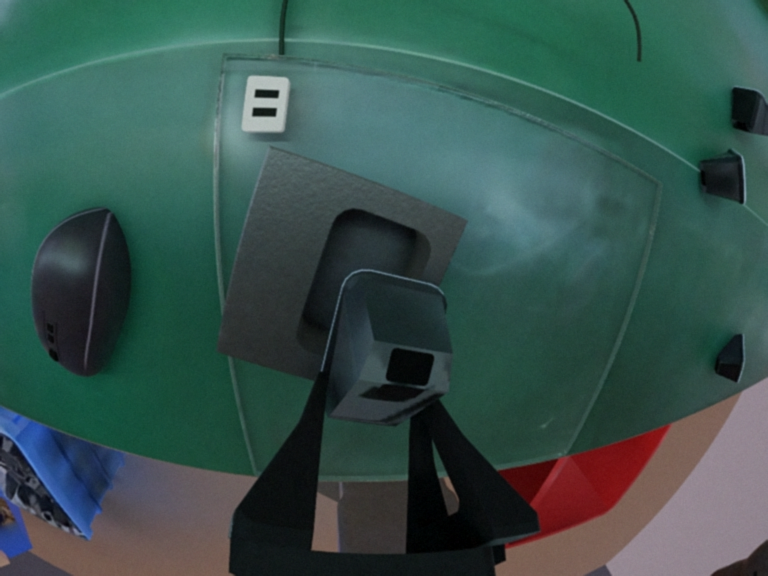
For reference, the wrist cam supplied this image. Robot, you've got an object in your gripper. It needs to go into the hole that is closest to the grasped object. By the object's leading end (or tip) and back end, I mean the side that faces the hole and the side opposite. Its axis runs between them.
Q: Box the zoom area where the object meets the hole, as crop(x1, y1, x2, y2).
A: crop(180, 120, 510, 450)
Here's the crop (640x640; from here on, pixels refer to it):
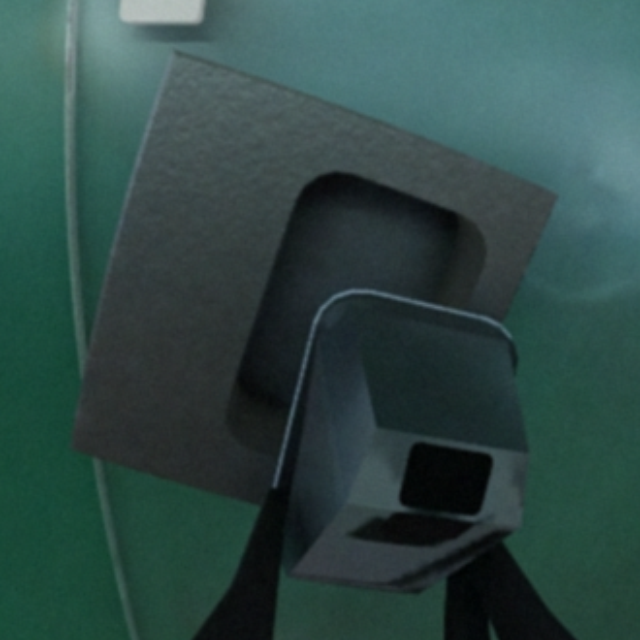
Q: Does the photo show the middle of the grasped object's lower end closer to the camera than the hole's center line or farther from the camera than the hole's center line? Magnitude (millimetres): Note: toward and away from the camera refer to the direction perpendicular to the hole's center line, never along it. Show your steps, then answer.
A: Leading end at (383, 443), hole at (351, 339)
Gap along the axis ≈ 10.8 mm
Pushed straight in, it lands at (377, 421)
Its miss has a component of 85.5 px farther from the camera
Scale that way ≈ 3.82 px/mm
Offset = 85.5 / 3.82 = 22.4 mm
Answer: 22.4 mm farther
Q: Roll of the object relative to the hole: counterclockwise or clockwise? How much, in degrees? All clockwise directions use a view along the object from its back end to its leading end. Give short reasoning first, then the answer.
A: Across its leading end, its midline runs from (287, 425) to (472, 458)
Matched to the hole, that would run from (290, 417) to (469, 466)
So it's rolled about 6° counterclockwise
Answer: 6 degrees counterclockwise
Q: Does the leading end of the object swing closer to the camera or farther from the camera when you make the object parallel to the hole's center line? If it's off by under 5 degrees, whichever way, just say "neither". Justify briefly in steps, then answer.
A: Leading end at (383, 443)
30 mm back along its center line: (400, 526)
If it were straight, that would be at (402, 523)
The difference has a component of 3.0 px farther from the camera
At about 4.06 px/mm, that's 3.0 / 4.06 = 0.7 mm
Its back end leans asin(0.7 / 30) = 1° that way, so its leading end points closer to the camera
Answer: neither
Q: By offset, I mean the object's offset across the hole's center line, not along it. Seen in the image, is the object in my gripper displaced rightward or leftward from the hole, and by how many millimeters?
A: Rightward, 1.8 mm
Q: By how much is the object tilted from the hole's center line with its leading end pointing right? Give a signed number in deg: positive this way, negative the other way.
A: 1
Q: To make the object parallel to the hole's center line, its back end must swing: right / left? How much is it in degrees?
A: 1 degree right
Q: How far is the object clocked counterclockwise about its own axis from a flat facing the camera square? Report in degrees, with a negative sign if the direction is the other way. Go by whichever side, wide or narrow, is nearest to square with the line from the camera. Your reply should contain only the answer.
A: -25
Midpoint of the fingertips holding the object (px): (371, 514)
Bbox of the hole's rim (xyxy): [216, 158, 500, 486]
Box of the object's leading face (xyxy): [260, 278, 524, 566]
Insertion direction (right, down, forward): [-0.14, -0.35, 0.93]
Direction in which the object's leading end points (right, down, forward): [-0.12, -0.37, 0.92]
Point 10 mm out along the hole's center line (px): (355, 356)
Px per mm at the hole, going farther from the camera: 4.1
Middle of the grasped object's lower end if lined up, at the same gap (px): (355, 357)
